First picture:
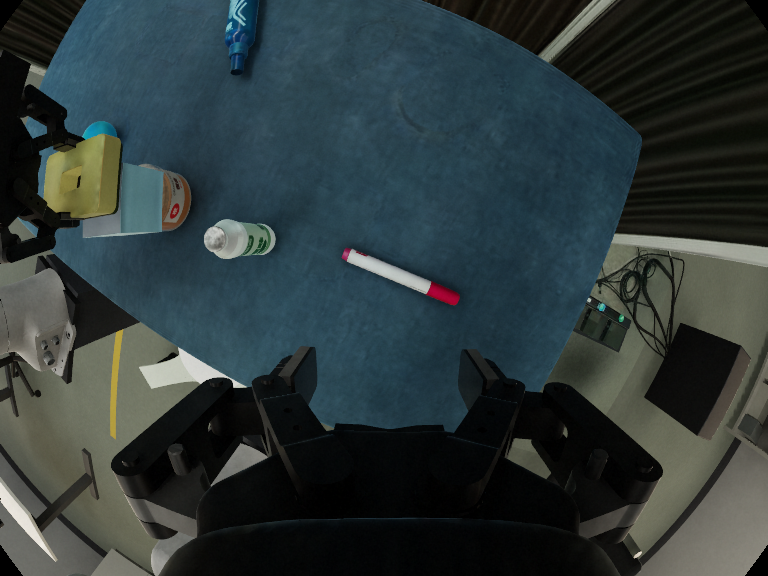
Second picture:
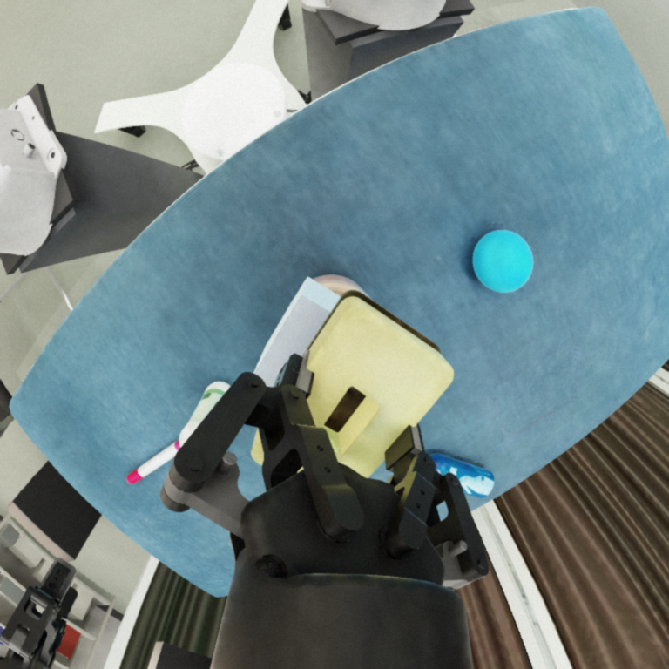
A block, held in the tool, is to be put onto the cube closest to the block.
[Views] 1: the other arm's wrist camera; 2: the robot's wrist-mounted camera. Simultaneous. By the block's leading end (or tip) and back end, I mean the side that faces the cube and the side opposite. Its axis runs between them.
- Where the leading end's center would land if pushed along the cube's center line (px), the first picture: [100, 186]
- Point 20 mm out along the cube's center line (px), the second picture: [320, 383]
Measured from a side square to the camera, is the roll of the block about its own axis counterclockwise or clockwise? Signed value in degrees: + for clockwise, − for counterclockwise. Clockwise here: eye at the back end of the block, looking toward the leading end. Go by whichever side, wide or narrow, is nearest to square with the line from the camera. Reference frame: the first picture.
-11.7
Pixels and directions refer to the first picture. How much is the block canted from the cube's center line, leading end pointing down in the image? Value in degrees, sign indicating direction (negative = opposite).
0.2
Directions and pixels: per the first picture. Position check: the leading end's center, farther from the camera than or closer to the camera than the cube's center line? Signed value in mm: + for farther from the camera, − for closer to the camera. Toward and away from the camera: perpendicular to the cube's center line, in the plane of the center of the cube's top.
4.9
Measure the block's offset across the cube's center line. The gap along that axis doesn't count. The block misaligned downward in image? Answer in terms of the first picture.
No
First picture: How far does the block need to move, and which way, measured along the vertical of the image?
15.5 mm toward the bottom
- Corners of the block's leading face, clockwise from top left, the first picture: [65, 161], [125, 140], [119, 213], [61, 223]
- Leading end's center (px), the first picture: [88, 184]
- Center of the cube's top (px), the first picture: [100, 201]
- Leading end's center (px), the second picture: [345, 390]
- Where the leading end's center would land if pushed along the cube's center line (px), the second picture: [343, 378]
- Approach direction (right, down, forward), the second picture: [-0.03, -0.33, 0.94]
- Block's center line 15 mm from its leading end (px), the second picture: [347, 403]
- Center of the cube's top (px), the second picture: [320, 368]
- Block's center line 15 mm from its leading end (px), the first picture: [77, 183]
